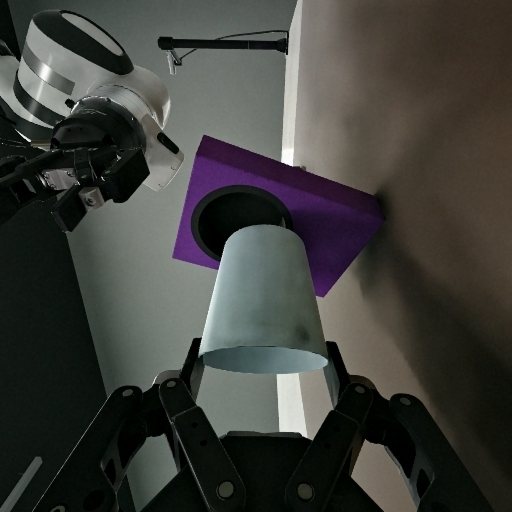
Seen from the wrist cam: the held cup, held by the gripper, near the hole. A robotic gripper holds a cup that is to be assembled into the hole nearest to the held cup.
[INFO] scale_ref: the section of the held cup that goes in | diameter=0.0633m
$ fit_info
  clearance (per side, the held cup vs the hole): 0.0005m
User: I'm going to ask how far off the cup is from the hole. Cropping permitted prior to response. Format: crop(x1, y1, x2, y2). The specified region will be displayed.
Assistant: crop(150, 160, 390, 400)
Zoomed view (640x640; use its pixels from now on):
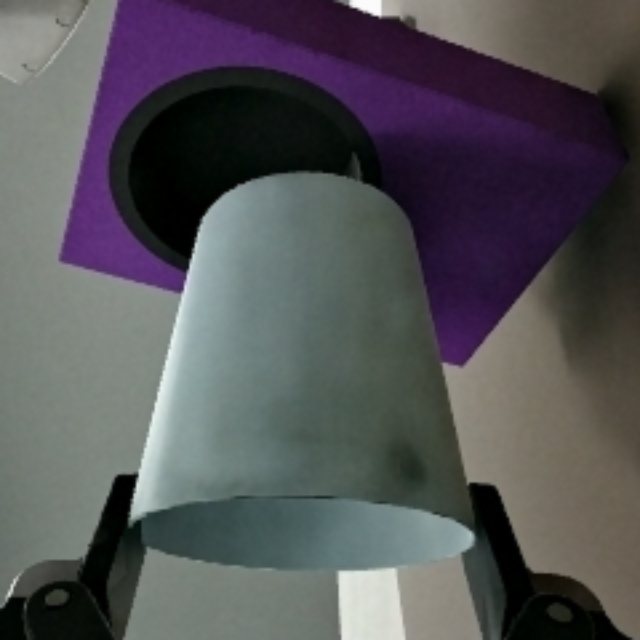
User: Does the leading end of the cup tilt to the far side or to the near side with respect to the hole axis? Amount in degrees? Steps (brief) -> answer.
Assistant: If it were straight, the cup would be seen about 40° from end-on
It's seen about 57° from end-on
Its rear end leans 57 - 40 = 17° to the far side, so its leading end points to the near side
Final answer: Near side, 17°
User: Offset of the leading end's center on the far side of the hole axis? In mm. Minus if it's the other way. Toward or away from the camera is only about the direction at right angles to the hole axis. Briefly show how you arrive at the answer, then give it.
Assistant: Leading end at x=306, y=226, hole at x=245, y=188
Gap along the axis ≈ 8.1 mm
Pushed straight in, it lands at x=306, y=208
Its miss has a component of 17.1 px to the far side
Scale that way ≈ 2.82 px/mm
Offset = 17.1 / 2.82 = 6.1 mm
Final answer: 6.1
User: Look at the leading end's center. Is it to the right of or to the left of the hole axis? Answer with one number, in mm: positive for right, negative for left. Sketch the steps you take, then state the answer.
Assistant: Leading end at x=306, y=226, hole at x=245, y=188
Gap along the axis ≈ 8.1 mm
Pushed straight in, it lands at x=306, y=208
Its miss has a component of 61.9 px right
Scale that way ≈ 3.58 px/mm
Offset = 61.9 / 3.58 = 17.3 mm
Final answer: 17.3
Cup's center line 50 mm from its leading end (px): x=303, y=399
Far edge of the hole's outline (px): x=244, y=272
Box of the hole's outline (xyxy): [128, 86, 360, 272]
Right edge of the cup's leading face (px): x=402, y=231
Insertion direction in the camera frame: [0.02, -0.67, 0.74]
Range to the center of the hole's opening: 21.9 cm
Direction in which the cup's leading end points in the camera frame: [0.03, -0.85, 0.52]
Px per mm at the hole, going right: 3.6
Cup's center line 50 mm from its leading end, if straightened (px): x=306, y=368
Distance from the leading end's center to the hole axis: 18.3 mm
